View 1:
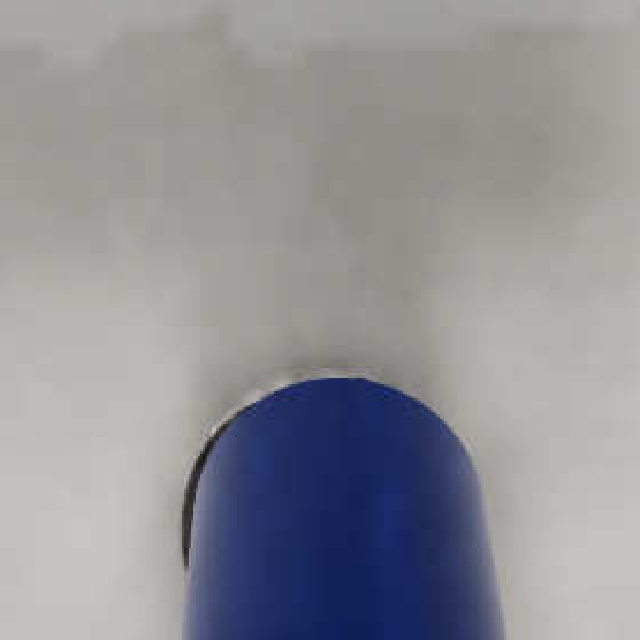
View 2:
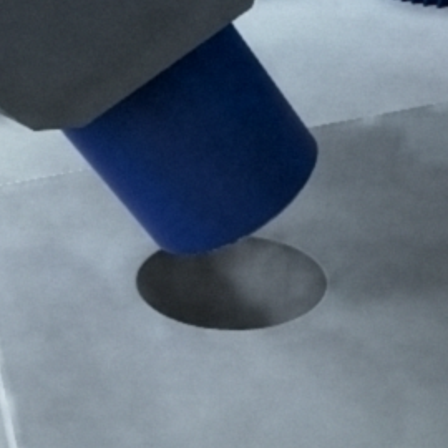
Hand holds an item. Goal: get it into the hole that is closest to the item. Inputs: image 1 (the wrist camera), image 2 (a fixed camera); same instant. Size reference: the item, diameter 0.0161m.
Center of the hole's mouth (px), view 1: [324, 527]
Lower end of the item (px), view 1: [339, 515]
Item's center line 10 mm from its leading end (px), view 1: [343, 629]
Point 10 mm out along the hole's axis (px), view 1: [340, 523]
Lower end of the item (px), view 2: [232, 193]
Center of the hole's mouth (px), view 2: [227, 277]
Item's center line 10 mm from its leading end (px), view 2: [170, 112]
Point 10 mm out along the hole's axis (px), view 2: [228, 183]
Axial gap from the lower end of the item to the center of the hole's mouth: 9.0 mm
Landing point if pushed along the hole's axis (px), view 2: [232, 277]
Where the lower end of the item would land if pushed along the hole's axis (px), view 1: [325, 519]

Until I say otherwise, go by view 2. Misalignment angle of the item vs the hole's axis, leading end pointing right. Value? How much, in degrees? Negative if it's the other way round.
31

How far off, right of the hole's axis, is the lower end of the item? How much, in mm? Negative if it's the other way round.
0.4

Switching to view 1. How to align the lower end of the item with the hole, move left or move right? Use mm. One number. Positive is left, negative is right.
0.1
